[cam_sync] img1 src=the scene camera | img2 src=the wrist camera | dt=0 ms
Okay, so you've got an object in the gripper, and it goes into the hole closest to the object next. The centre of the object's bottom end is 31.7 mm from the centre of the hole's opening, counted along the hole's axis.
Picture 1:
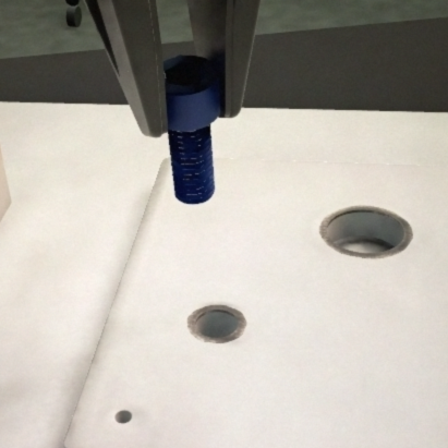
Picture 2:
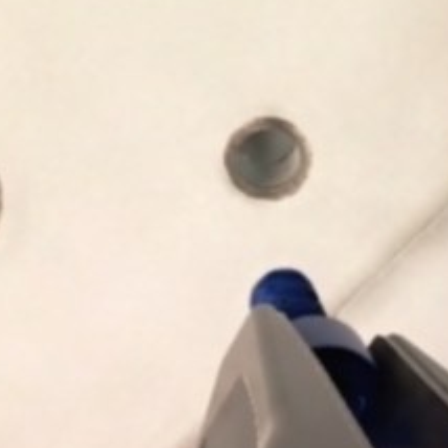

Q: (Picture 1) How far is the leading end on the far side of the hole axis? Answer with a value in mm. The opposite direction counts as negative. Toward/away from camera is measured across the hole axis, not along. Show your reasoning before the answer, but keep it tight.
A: Picture 1: leading end at (194, 192), hole at (216, 323)
Picture 2: leading end at (281, 298), hole at (268, 159)
Let g be the gap along the axis, d the offset away from picture 1's camera, and s the offset to the right in picture 1
s ≈ -3.0 mm
In picture 1 it looks 26.2 mm out along the axis: 0.75 g + 0.66 d + 0.01 s = 26.2
In picture 2 it looks 0.2 mm across the axis (right is positive): -0.62 d - 0.79 s = 0.2
Solving: g = 31.9 mm, d = 3.5 mm
Answer: 3.5
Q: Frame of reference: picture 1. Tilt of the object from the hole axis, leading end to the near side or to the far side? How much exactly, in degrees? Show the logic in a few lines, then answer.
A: Leading end at (194, 192)
20 mm back along its center line: (187, 110)
If it were straight, that would be at (189, 101)
The difference has a component of 8.1 px to the near side
At about 2.48 px/mm, that's 8.1 / 2.48 = 3.3 mm
Its back end leans asin(3.3 / 20) = 9° that way, so its leading end points to the far side
Answer: 9 degrees to the far side
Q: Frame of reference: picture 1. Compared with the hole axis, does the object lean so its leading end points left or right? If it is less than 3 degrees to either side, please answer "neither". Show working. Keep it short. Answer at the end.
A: Leading end at (194, 192)
20 mm back along its center line: (187, 110)
If it were straight, that would be at (189, 101)
The difference has a component of 2.2 px left
At about 5.44 px/mm, that's 2.2 / 5.44 = 0.4 mm
Its back end leans asin(0.4 / 20) = 1° that way, so its leading end points right
Answer: neither
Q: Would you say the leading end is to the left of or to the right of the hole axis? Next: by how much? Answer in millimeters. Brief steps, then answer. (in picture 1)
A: Leading end at (194, 192), hole at (216, 323)
Gap along the axis ≈ 31.7 mm
Pushed straight in, it lands at (202, 313)
Its miss has a component of 13.7 px left
Scale that way ≈ 4.56 px/mm
Offset = 13.7 / 4.56 = 3.0 mm
Answer: 3.0 mm left
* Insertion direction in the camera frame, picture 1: [0.07, 0.80, 0.60]
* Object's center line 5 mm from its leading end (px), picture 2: (288, 314)
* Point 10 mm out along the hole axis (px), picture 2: (270, 188)
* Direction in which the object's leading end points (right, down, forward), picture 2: [-0.17, -0.12, 0.98]
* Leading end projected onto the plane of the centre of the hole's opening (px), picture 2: (272, 188)
